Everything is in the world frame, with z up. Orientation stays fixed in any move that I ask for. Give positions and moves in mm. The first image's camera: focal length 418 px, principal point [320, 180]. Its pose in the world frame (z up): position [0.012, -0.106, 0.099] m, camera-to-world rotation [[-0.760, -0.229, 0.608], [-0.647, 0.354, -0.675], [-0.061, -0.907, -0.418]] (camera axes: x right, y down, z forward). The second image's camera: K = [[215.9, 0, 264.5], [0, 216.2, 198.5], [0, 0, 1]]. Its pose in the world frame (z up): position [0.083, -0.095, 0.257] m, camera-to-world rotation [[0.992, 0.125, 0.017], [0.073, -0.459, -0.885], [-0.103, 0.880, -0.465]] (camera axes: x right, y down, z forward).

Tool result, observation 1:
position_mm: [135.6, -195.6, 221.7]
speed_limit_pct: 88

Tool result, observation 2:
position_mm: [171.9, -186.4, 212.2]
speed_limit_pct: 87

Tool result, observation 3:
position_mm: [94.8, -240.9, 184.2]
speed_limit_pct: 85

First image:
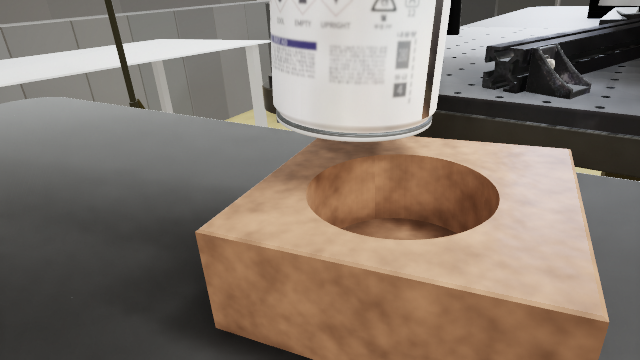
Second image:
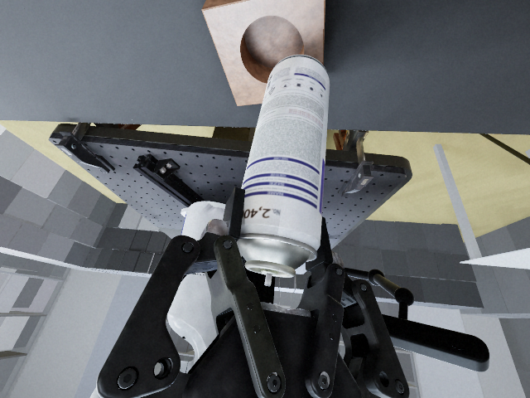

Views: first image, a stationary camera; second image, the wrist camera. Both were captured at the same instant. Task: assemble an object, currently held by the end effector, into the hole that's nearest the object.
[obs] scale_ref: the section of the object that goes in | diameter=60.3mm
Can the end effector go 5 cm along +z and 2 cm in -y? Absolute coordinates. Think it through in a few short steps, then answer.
Now at [94.8, -240.9, 184.2]
Move by [0.0, -20.0, 50.0]
x: 94.8 + 0.0 = 94.8
y: -240.9 - 20.0 = -260.9
z: 184.2 + 50.0 = 234.2
=> [94.8, -260.9, 234.2]
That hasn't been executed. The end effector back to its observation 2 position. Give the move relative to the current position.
[77.1, 54.5, 28.0]
